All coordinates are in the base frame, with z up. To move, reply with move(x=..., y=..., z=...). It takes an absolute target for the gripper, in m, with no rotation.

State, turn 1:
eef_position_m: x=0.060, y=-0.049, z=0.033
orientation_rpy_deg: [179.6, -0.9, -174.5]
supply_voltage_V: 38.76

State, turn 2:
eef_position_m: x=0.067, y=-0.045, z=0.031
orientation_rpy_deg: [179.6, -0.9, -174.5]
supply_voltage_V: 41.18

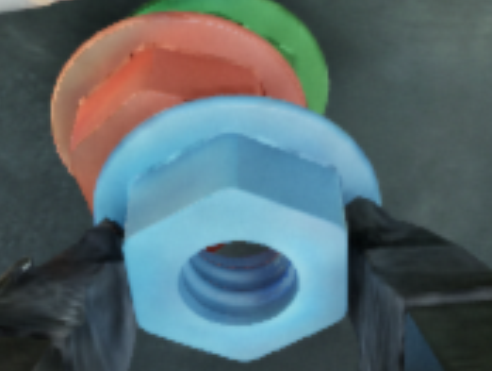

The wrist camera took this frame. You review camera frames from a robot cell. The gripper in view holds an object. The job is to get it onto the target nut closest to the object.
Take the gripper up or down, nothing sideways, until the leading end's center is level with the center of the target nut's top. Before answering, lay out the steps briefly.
Now at x=0.067, y=-0.045, z=0.031
Move by x=0.000, y=0.000, z=-0.003
x: 0.067 + 0.000 = 0.067
y: -0.045 + 0.000 = -0.045
z: 0.031 - 0.003 = 0.028
So: move(x=0.067, y=-0.045, z=0.028)
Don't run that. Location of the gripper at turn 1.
x=0.060, y=-0.049, z=0.033
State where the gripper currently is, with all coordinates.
x=0.067, y=-0.045, z=0.031
